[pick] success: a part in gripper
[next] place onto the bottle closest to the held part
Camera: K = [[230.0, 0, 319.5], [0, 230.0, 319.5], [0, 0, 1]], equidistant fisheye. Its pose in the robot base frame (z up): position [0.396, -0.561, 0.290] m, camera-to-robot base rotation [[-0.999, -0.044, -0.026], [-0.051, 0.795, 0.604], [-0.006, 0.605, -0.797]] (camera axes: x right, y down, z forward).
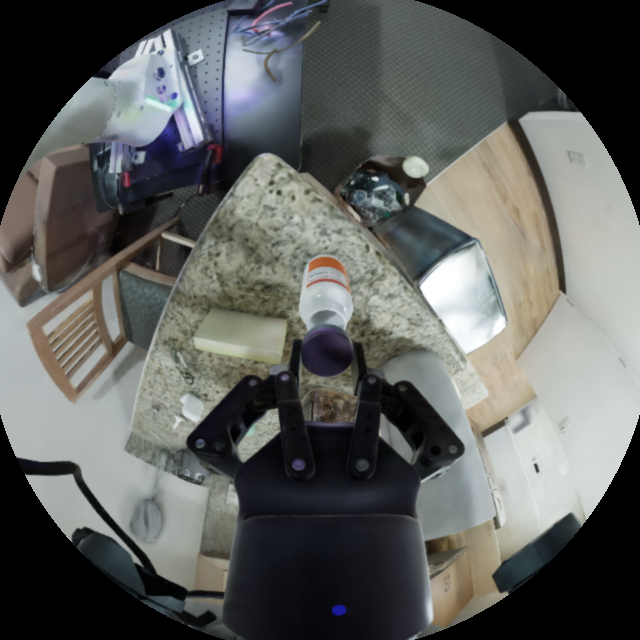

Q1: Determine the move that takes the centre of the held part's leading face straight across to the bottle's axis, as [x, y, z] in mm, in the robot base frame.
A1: [0.1, -4.5, 0.0]

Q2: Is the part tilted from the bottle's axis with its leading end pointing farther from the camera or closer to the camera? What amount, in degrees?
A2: farther, 16°

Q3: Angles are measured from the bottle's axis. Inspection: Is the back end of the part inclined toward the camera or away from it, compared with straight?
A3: The back end is inclined 16° toward the camera.

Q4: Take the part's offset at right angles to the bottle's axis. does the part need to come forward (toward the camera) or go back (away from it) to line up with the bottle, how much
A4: forward, 4.4 mm

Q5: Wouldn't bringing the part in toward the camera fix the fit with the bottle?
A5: Yes

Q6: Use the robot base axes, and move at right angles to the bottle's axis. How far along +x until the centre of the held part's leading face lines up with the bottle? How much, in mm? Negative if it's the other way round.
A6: 0.1

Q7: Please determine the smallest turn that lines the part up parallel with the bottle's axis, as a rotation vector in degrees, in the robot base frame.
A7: [-16, 0, 0]

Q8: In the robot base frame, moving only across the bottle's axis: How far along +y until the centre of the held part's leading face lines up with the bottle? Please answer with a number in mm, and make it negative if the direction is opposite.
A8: -4.5

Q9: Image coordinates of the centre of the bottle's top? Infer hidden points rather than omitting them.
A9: (326, 325)

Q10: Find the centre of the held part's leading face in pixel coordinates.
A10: (326, 347)

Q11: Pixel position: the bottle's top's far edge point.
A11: (326, 340)

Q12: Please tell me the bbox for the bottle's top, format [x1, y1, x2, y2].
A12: [306, 308, 346, 340]

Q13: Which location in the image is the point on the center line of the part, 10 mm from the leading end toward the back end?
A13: (327, 353)

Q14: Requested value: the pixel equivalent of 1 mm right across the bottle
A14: 1.2

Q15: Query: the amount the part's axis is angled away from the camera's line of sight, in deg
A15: 28°

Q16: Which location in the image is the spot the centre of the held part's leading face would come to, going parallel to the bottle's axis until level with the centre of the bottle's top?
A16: (326, 329)

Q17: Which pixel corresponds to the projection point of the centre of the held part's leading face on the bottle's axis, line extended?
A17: (326, 342)
